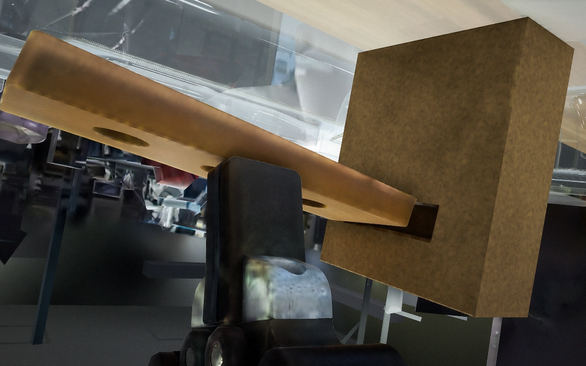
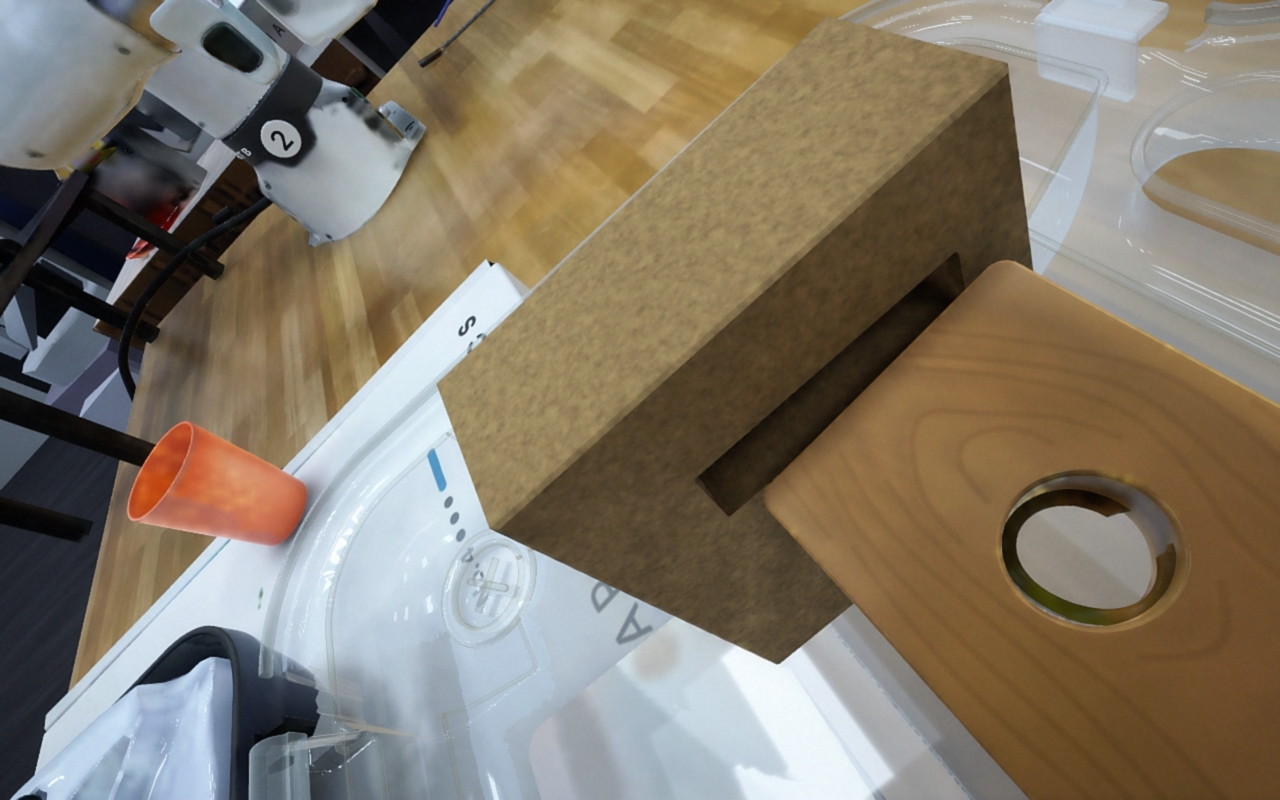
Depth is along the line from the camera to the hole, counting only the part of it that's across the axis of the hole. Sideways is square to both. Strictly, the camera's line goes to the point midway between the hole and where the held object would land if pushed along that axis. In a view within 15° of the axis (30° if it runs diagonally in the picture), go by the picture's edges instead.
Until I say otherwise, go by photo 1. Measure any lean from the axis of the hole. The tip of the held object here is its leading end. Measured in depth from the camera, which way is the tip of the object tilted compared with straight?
Toward the camera
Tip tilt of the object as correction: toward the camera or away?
As correction, the tip should be tilted 3° away from the camera.
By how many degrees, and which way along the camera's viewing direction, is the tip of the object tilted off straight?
3° toward the camera
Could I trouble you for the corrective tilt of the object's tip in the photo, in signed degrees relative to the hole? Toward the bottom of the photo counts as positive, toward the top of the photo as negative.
-8°
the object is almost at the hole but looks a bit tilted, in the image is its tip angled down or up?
its tip is angled down.
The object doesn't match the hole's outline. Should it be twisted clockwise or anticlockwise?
clockwise
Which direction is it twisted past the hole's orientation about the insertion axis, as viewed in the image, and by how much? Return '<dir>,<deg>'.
counterclockwise,5
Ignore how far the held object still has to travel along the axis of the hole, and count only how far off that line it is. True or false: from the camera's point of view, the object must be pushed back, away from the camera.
False
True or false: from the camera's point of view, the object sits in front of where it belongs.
False
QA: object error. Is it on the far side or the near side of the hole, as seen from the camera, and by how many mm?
Far side, 3.3 mm
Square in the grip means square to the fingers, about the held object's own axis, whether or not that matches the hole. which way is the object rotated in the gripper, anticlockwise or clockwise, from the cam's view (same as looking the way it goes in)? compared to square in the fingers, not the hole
clockwise
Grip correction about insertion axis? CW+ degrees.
-17°
